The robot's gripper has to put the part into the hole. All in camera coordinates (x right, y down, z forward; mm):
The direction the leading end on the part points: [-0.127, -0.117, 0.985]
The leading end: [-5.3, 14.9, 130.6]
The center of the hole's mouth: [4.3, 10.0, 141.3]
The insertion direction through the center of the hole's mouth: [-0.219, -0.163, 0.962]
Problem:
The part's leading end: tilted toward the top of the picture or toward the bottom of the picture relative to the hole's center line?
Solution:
Down
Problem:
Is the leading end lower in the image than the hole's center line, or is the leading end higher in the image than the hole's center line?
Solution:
Lower
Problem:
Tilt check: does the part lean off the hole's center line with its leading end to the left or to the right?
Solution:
Right
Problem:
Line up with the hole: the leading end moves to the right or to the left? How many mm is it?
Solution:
11.9 mm right
